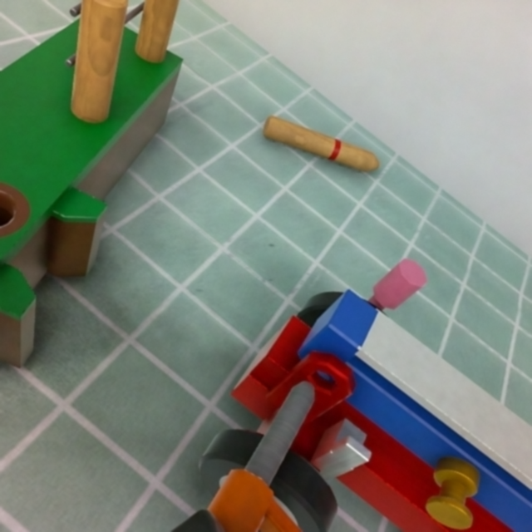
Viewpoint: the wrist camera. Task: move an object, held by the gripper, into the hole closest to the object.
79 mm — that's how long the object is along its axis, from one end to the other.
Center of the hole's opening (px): [323, 382]
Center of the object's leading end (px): [308, 385]
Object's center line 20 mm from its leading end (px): [280, 434]
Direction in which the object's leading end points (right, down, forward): [0.47, -0.55, 0.69]
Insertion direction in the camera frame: [0.47, -0.56, 0.68]
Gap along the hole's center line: 6.2 mm
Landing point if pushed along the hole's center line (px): [315, 372]
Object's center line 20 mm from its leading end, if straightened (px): [280, 435]
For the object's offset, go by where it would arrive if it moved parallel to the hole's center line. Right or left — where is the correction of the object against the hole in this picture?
Right
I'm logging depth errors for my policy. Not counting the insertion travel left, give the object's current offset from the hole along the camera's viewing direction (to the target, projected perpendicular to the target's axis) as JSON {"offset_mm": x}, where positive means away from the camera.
{"offset_mm": -3.1}
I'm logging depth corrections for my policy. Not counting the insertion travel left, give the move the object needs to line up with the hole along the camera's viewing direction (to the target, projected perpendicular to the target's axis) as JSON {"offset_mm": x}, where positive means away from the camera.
{"offset_mm": 3.1}
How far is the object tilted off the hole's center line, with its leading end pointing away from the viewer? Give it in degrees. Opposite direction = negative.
+1
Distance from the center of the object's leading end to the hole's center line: 4.9 mm
